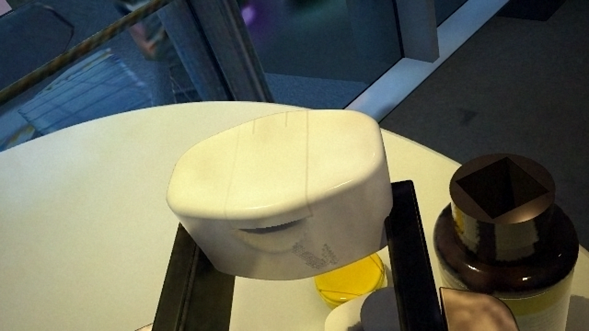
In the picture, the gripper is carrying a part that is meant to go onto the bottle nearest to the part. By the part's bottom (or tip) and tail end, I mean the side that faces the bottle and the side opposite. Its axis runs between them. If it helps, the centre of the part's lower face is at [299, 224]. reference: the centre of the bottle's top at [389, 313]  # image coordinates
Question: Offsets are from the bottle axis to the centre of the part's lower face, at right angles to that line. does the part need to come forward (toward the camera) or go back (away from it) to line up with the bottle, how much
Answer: forward, 3.2 mm
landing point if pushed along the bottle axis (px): [344, 320]
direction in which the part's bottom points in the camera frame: [0.28, 0.70, 0.66]
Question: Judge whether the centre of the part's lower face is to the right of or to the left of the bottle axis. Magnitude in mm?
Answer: 13.6 mm left
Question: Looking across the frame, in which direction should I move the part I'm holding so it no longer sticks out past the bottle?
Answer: To the right.
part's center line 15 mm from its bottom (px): [280, 183]
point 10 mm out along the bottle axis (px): [383, 295]
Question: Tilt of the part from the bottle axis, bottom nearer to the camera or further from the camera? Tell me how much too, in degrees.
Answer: 2.2 degrees further
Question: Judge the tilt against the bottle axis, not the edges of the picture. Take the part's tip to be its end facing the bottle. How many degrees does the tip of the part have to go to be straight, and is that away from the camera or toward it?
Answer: 2.2°, toward the camera
